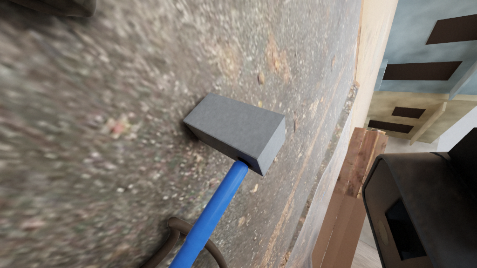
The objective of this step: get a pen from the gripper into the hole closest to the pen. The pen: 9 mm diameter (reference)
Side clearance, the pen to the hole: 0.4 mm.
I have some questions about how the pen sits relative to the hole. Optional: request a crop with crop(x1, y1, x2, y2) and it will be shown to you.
crop(180, 120, 280, 220)
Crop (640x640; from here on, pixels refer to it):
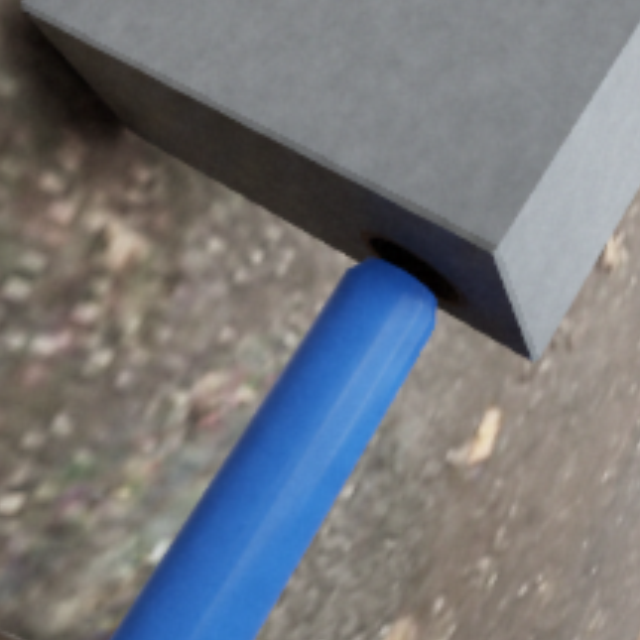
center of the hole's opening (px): (413, 269)
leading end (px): (401, 280)
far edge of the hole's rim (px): (407, 279)
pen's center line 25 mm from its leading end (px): (235, 552)
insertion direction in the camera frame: [0.56, -0.75, 0.35]
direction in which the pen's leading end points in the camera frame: [0.52, -0.76, 0.38]
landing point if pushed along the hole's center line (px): (416, 258)
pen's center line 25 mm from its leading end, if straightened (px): (225, 544)
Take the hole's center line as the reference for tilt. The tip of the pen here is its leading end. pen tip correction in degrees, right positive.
2
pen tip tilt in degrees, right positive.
-2
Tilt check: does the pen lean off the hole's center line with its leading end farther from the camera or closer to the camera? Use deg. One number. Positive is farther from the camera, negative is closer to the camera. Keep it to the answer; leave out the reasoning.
2
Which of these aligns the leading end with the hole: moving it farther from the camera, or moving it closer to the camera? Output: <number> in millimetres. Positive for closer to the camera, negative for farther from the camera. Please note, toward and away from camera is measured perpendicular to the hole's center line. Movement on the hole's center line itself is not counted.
-4.2
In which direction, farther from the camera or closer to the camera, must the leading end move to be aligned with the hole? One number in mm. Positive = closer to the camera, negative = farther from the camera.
-4.2
